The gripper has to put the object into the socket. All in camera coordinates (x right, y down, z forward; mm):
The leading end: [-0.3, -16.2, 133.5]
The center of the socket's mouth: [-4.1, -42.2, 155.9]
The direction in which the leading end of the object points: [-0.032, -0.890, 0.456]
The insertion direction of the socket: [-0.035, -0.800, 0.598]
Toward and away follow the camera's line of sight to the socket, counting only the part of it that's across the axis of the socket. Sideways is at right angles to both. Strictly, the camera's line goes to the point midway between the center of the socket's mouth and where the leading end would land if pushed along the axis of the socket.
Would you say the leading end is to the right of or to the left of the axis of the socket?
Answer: Right

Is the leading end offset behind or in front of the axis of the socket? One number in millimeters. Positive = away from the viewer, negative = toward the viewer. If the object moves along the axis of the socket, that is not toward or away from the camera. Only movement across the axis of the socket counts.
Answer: -2.3

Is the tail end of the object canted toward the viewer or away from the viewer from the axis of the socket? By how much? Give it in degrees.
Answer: 9.7° away
